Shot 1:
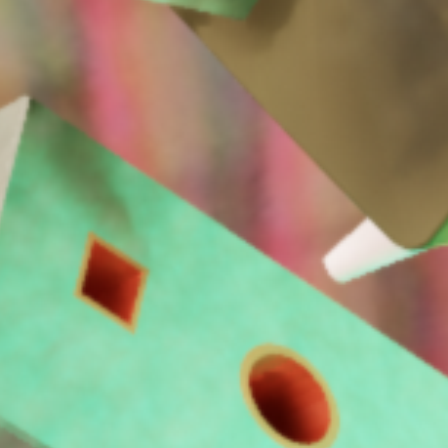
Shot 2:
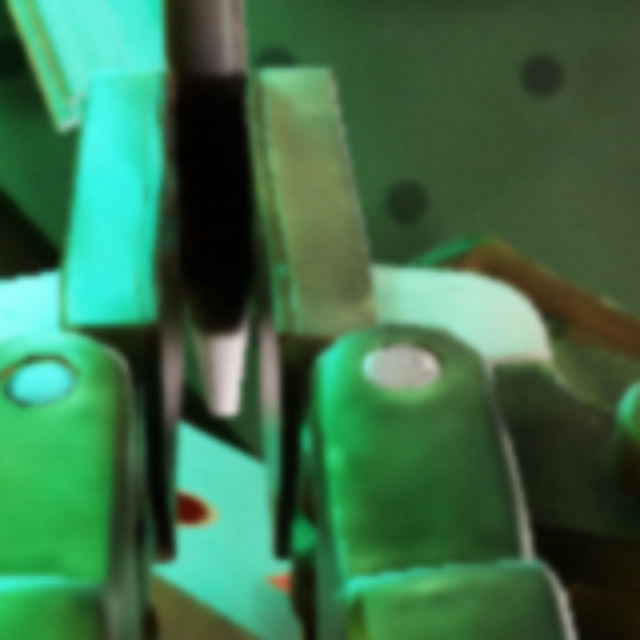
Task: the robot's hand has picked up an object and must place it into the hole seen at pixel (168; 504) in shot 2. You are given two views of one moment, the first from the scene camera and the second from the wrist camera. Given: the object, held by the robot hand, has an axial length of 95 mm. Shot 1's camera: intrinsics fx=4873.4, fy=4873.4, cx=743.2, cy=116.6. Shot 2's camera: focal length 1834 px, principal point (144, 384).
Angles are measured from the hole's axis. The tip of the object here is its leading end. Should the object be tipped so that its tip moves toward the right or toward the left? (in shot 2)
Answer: Its tip should move toward the left.
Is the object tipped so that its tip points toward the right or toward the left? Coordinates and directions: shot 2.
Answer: Its tip points toward the right.
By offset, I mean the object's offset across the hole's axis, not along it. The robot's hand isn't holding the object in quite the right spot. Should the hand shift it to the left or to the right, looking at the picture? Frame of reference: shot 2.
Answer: It should shift it to the left.
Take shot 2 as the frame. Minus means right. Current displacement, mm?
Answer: -3.7 mm
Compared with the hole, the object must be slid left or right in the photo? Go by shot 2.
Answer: Left
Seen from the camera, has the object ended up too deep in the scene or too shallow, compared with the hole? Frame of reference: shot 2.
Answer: Too shallow
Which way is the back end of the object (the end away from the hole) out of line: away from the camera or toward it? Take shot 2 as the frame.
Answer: Toward it
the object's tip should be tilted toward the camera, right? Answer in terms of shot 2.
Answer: yes
